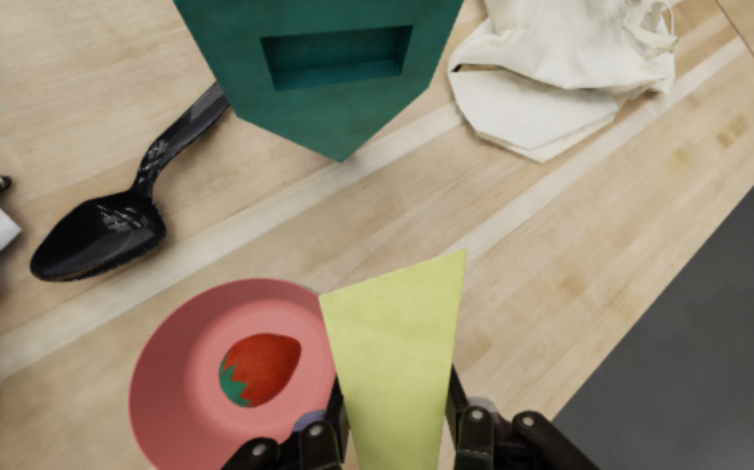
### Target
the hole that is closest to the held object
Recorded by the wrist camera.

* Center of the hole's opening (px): (342, 59)
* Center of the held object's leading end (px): (395, 273)
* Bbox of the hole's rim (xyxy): [259, 24, 413, 91]
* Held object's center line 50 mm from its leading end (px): (425, 364)
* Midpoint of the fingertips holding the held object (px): (396, 377)
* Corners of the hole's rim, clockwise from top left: (259, 37), (413, 24), (400, 75), (275, 91)
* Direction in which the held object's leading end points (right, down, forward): [-0.32, -0.94, 0.13]
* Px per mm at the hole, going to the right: 1.8
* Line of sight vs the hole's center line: 51°
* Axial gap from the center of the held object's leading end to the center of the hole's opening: 122 mm
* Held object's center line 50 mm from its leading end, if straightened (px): (426, 363)
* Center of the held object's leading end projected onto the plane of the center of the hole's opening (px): (327, 74)
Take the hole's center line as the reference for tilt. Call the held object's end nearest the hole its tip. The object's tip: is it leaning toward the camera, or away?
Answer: away
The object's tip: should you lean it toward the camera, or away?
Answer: toward
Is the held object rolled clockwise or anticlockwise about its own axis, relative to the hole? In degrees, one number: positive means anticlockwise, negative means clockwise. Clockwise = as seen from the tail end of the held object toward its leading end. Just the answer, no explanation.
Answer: 11
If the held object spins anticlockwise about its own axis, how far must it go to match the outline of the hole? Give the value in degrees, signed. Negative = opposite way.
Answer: -11
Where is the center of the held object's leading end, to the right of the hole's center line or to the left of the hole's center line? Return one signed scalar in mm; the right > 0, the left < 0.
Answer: -11
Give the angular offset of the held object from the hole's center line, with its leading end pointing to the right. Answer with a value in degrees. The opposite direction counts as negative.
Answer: 1
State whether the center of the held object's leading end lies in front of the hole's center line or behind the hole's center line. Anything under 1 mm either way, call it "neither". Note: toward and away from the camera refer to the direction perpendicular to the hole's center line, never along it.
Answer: Behind
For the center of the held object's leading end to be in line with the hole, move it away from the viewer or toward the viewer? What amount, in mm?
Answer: Toward, 8 mm
